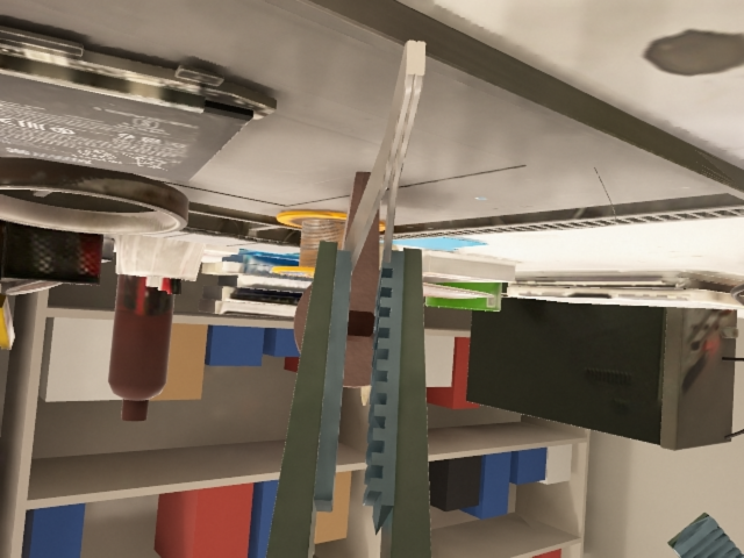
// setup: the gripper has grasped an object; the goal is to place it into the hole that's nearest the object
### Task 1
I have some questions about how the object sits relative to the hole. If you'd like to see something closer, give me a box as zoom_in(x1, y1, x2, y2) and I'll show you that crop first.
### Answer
zoom_in(270, 220, 480, 430)
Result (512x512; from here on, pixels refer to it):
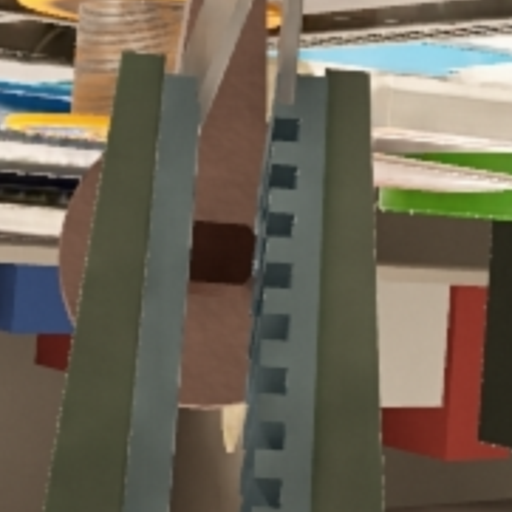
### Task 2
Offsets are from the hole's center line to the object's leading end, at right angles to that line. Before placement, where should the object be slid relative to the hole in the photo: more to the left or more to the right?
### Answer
It should be slid more to the right.
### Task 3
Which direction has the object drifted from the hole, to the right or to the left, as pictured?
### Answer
It has drifted to the left.
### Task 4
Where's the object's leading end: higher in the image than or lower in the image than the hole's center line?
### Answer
Lower
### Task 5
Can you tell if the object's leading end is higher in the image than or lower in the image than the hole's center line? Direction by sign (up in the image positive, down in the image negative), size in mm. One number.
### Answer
-3
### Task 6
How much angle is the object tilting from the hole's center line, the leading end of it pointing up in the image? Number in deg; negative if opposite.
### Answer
-16
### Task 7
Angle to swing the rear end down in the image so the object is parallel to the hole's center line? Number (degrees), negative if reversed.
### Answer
16
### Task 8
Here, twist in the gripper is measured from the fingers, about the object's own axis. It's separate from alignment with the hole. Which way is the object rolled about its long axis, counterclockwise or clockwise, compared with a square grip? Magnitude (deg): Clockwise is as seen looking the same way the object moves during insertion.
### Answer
Counterclockwise, 1°
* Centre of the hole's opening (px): [208, 258]
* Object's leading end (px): [194, 279]
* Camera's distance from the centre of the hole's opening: 19.7 cm
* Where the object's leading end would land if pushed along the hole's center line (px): [193, 278]
